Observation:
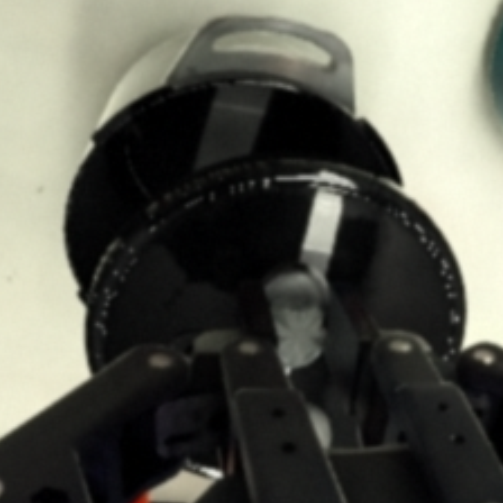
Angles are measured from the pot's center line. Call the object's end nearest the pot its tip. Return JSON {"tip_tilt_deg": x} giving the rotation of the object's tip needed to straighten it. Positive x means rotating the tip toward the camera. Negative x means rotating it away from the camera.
{"tip_tilt_deg": 10}
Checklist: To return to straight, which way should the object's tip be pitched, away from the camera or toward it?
The tip should be pitched 10° toward the camera.
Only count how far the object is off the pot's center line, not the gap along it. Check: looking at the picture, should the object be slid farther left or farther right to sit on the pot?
Farther left
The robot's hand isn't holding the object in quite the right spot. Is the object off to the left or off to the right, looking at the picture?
It's off to the right.
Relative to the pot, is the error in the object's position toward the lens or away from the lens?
Away from the lens
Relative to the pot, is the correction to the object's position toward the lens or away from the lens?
Toward the lens
